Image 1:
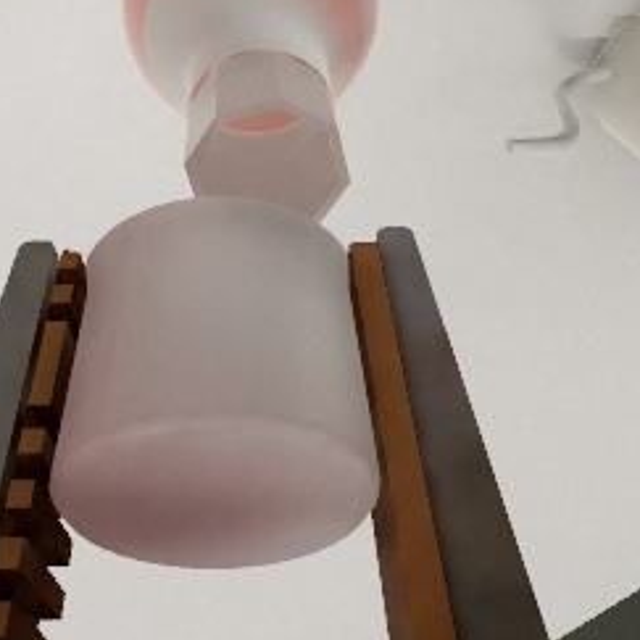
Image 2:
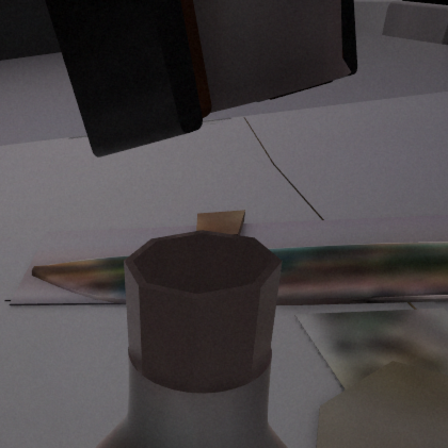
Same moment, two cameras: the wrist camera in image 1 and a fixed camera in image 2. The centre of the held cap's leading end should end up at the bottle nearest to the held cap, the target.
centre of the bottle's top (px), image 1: (267, 173)
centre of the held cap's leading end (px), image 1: (219, 291)
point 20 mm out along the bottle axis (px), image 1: (278, 265)
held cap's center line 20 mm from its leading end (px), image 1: (216, 478)
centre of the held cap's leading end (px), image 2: (226, 101)
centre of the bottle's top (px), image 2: (200, 260)
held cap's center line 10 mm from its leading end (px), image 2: (218, 24)
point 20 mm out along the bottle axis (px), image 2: (204, 130)
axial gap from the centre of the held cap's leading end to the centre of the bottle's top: 22.2 mm
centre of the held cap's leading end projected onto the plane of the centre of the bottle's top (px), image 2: (218, 243)
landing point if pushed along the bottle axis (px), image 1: (219, 184)

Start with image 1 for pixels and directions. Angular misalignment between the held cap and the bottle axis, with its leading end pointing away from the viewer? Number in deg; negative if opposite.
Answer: -12

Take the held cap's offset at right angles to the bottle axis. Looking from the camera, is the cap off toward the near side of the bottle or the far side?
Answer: Far side

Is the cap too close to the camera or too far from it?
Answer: Too far

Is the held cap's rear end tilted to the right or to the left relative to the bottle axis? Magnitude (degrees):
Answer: left, 1°

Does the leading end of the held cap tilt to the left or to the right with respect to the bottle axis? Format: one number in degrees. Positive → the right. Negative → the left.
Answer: 1

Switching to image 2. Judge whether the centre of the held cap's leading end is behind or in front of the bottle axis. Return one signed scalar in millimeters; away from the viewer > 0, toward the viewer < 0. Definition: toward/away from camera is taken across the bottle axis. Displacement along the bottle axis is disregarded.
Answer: 6.7

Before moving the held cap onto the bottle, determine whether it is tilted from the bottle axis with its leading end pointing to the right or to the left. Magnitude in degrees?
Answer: right, 9°

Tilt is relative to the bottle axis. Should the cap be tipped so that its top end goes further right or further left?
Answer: right
